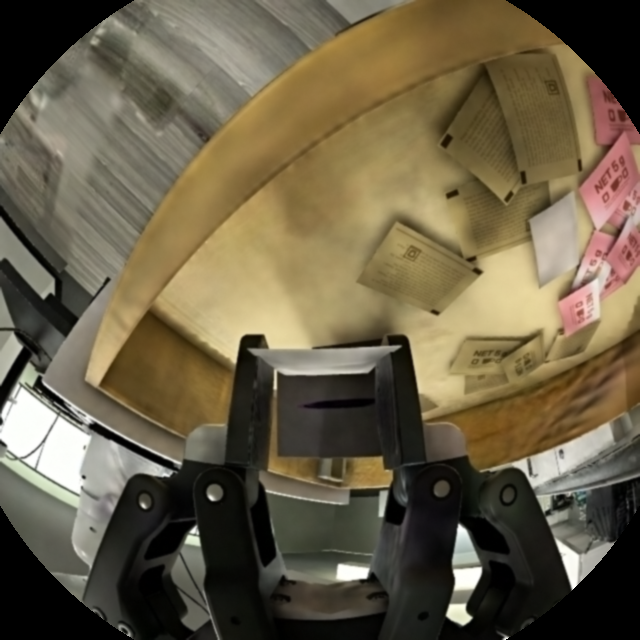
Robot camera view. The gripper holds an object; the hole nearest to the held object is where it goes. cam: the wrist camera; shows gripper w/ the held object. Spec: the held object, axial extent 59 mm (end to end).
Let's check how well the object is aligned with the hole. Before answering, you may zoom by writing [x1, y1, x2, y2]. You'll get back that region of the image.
[140, 250, 400, 510]
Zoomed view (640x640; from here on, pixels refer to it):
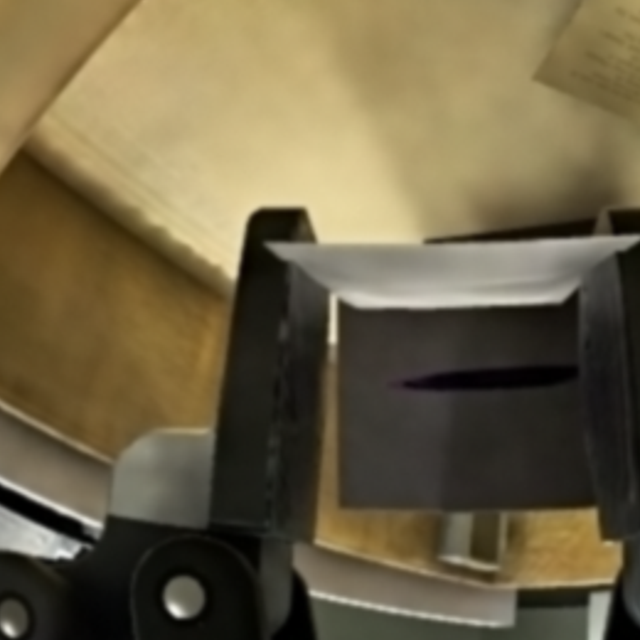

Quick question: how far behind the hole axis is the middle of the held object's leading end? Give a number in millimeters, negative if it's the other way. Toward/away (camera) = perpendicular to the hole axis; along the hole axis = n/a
9.1

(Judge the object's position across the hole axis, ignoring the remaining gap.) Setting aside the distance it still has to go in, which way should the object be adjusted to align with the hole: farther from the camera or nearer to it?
Nearer

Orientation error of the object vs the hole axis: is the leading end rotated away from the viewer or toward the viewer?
away

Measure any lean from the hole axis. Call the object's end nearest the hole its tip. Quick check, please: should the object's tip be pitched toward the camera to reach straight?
Yes

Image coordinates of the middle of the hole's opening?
(494, 378)

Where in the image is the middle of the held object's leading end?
(461, 305)

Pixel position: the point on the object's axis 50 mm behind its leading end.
(449, 259)

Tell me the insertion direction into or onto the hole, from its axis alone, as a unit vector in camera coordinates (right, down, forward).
[0.32, 0.37, 0.87]

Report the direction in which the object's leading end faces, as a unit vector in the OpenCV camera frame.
[0.05, 0.31, 0.95]

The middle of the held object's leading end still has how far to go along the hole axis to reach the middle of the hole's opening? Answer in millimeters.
Unclear from nearly end-on: probably 1 to 15 mm. A look from the side would help.

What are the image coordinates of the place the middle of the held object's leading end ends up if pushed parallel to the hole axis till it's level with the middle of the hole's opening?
(475, 314)

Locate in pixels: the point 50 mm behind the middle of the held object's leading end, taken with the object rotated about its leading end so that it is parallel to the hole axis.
(334, 228)
